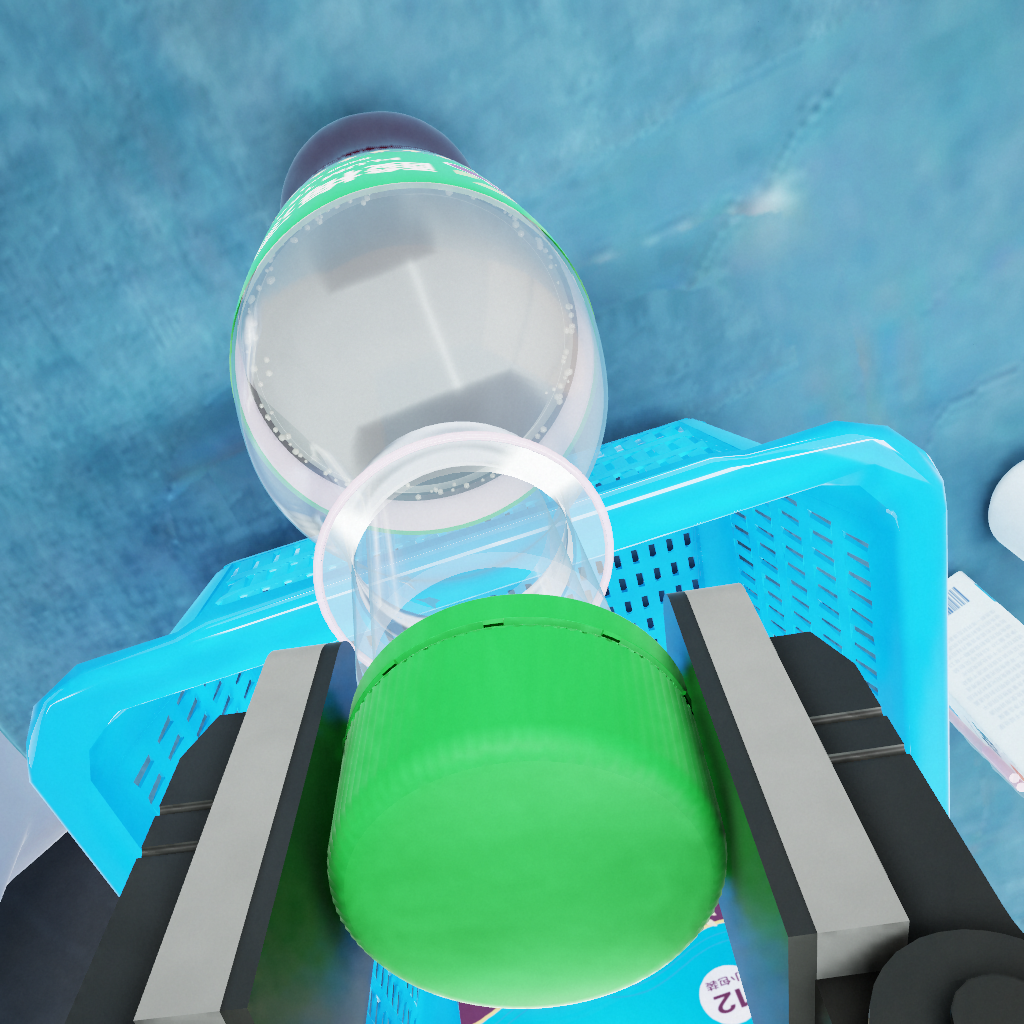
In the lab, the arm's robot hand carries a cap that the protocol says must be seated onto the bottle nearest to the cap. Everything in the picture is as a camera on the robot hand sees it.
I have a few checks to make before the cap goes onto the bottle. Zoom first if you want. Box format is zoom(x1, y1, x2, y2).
zoom(230, 440, 810, 1020)
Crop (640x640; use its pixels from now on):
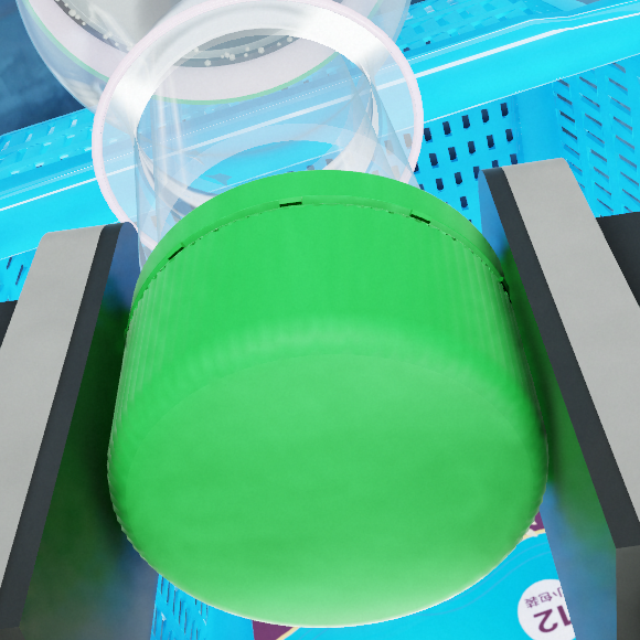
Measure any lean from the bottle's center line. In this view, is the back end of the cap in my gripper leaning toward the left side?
Yes
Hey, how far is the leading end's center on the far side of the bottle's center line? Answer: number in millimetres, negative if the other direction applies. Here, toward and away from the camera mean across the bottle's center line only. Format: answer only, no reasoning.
3
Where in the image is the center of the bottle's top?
[287, 248]
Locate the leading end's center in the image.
[321, 325]
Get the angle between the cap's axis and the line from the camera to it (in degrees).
43°
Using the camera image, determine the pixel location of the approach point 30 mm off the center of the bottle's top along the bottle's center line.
[363, 566]
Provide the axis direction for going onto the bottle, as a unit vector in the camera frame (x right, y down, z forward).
[-0.17, -0.47, 0.86]
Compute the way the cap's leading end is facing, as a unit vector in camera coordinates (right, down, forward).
[-0.02, -0.49, 0.87]
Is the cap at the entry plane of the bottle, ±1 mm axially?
no
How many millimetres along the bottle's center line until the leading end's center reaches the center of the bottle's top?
6 mm
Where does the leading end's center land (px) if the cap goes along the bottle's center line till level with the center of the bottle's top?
[308, 273]
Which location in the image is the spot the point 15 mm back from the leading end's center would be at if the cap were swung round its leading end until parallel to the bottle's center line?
[361, 477]
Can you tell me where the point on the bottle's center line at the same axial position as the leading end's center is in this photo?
[299, 298]
